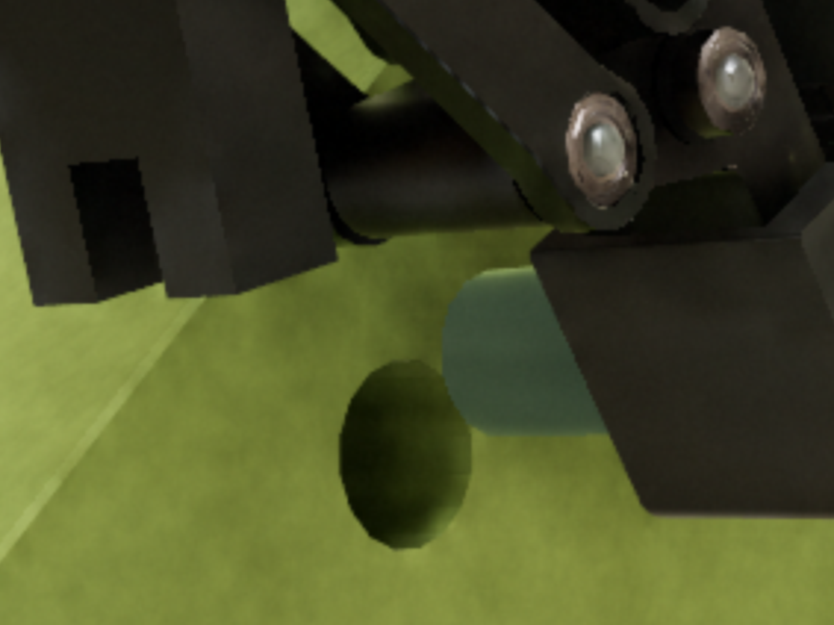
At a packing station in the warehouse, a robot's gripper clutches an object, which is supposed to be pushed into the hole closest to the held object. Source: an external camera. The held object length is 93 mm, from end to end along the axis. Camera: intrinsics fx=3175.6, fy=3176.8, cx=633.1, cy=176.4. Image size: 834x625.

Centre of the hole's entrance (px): (407, 454)
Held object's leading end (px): (485, 353)
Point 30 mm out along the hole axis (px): (798, 447)
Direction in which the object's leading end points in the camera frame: [-0.76, 0.07, 0.64]
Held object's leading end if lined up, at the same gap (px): (484, 453)
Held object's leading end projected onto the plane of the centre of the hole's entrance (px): (408, 357)
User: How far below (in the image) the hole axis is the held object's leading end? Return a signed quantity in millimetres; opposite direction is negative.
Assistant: -5.9
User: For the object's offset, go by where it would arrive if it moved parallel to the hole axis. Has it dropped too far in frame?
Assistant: No
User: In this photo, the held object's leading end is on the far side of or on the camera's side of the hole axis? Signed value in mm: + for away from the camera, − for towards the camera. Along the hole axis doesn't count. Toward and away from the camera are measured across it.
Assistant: 0.4
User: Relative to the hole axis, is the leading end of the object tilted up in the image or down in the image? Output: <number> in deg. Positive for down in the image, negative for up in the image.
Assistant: 0
